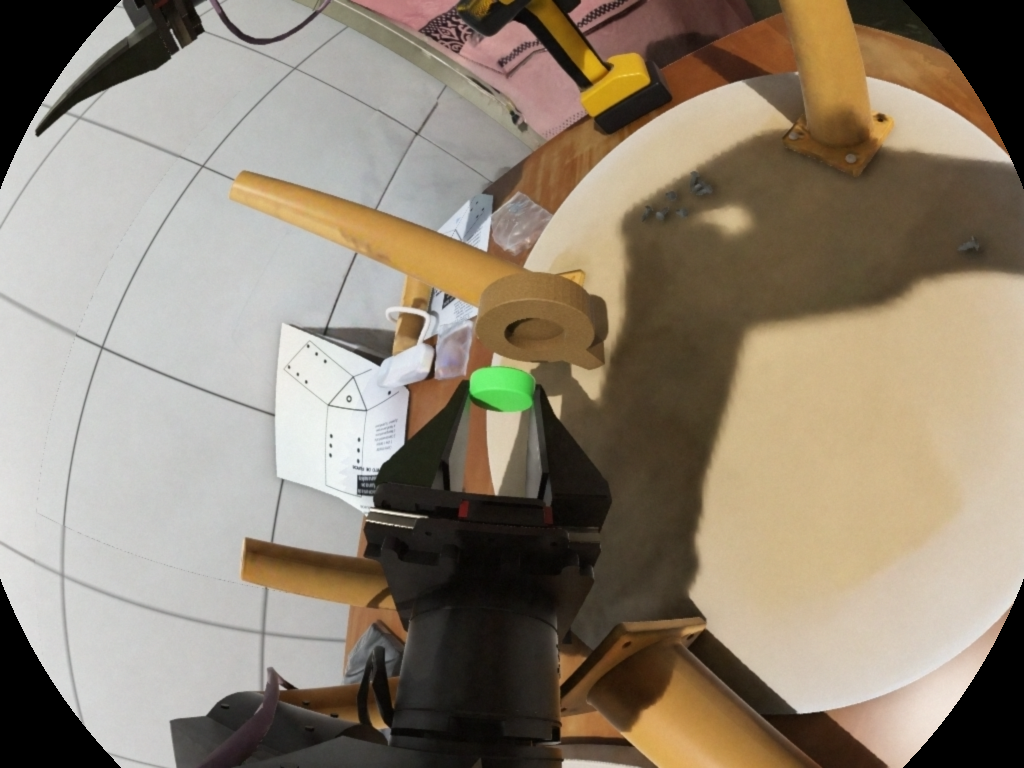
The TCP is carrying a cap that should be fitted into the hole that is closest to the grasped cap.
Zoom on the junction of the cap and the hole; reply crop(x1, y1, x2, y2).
crop(400, 250, 590, 440)
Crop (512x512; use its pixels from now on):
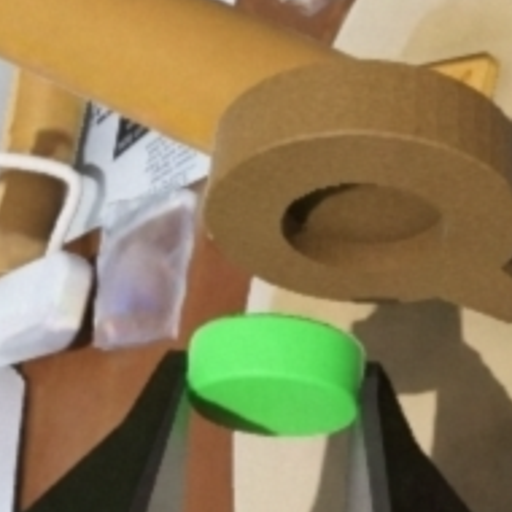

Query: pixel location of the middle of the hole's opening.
[363, 230]

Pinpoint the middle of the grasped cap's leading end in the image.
[277, 351]

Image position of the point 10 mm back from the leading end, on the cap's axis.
[273, 401]

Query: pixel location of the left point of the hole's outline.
[280, 224]

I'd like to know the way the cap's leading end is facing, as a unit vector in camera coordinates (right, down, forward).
[0.06, -0.92, 0.39]

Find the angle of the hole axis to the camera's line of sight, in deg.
58°

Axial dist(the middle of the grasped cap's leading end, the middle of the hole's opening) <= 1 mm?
No

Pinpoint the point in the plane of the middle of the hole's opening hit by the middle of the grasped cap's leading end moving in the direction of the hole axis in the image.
[289, 213]

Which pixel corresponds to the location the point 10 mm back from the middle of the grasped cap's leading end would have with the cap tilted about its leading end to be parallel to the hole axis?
[273, 400]

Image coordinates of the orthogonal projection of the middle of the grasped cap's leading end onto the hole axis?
[357, 367]

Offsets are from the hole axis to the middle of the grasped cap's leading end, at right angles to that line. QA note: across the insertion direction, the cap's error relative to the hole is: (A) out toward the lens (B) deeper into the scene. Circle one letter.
A

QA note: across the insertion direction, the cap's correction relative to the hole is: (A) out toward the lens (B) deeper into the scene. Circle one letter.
B

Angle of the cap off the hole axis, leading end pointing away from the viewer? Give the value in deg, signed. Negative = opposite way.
-1

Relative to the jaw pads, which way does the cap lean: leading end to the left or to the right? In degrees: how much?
0°

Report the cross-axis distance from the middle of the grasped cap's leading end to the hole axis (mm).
16.1 mm
